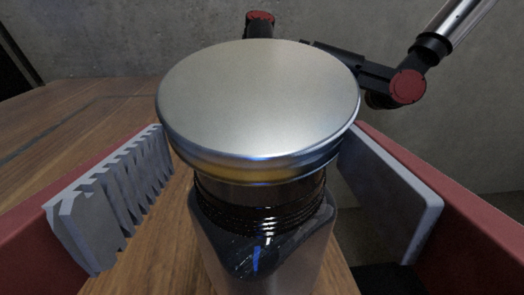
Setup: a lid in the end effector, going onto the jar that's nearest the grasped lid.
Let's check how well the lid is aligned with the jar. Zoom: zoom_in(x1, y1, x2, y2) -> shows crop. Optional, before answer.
zoom_in(130, 25, 400, 295)
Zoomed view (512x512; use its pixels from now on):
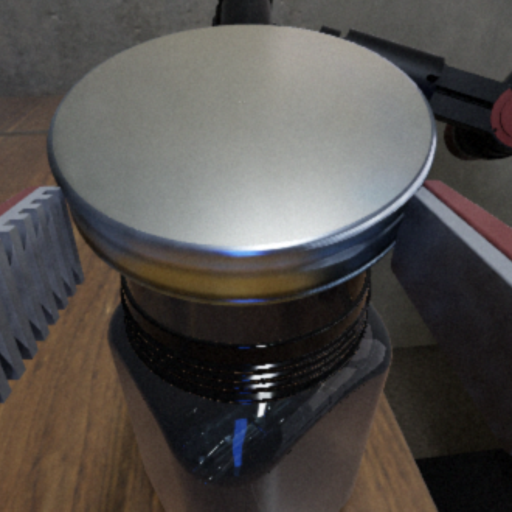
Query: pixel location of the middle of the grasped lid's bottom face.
(245, 159)
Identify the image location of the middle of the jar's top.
(245, 250)
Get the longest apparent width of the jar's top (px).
252 px
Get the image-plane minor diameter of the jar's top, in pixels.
155 px
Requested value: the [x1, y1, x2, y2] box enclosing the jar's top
[119, 193, 371, 348]
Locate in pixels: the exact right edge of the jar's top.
(367, 249)
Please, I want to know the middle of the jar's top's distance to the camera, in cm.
12.2 cm
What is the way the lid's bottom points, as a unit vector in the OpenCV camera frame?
[0.02, 0.64, 0.77]
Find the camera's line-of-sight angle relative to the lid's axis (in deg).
50°
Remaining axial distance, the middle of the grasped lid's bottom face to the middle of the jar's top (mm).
33.5 mm
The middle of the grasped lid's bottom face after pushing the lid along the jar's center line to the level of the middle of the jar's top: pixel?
(246, 265)
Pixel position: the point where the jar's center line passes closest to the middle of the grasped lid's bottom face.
(244, 148)
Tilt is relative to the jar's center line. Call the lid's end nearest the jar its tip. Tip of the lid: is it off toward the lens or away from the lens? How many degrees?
Away from the lens, 17°
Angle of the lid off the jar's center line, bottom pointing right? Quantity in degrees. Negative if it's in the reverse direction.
+1
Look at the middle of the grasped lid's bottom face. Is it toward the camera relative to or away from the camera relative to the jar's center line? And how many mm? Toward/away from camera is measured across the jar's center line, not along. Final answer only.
Toward, 7.5 mm
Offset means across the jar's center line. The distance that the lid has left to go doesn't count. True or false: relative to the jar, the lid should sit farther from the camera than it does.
True
